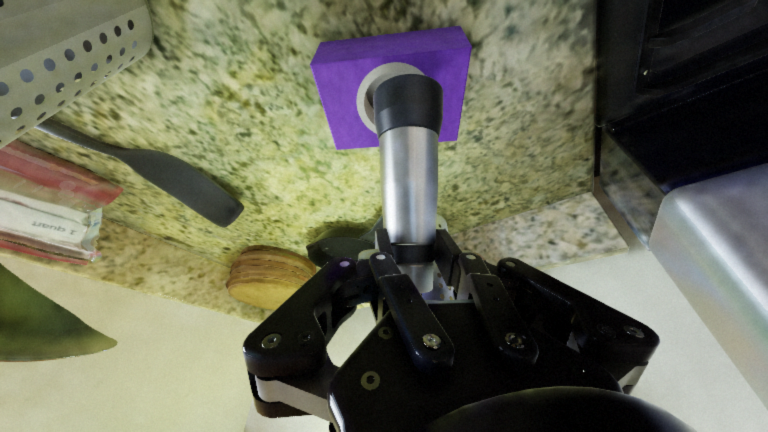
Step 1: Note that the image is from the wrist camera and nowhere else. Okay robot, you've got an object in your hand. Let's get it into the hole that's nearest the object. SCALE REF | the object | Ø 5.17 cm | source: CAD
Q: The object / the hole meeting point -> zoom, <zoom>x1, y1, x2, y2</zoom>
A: <zoom>190, 0, 590, 400</zoom>
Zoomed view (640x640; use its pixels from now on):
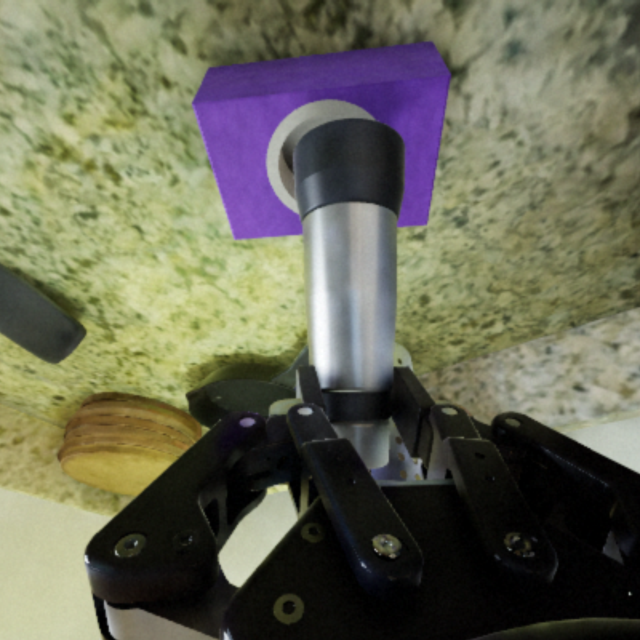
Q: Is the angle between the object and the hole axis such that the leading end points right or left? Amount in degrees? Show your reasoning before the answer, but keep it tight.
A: Leading end at [348, 153]
50 mm back along its center line: [349, 257]
If it were straight, that would be at [354, 217]
The difference has a component of 5.1 px left
At about 2.39 px/mm, that's 5.1 / 2.39 = 2.1 mm
Its rear end leans asin(2.1 / 50) = 2° that way, so its leading end points right
Answer: 2° right
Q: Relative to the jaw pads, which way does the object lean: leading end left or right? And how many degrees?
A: 1° left
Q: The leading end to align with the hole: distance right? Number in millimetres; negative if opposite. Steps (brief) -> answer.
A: Leading end at [348, 153], hole at [328, 167]
Gap along the axis ≈ 29.5 mm
Pushed straight in, it lands at [345, 125]
Its miss has a component of 20.2 px right
Scale that way ≈ 1.87 px/mm
Offset = 20.2 / 1.87 = 10.8 mm
Answer: -10.8
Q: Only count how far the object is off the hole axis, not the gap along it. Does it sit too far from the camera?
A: No.
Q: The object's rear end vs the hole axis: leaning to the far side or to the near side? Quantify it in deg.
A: 32° to the far side
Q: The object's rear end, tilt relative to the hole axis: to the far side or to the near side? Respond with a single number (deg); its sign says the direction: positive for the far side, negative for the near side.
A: 32
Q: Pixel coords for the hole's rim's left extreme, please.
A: [279, 172]
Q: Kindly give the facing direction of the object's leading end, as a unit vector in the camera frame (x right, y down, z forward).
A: [0.00, -0.99, 0.10]
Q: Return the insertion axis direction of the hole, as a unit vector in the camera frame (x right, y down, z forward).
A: [0.01, -0.79, 0.61]
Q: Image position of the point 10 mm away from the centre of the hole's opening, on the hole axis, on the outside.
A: [328, 177]
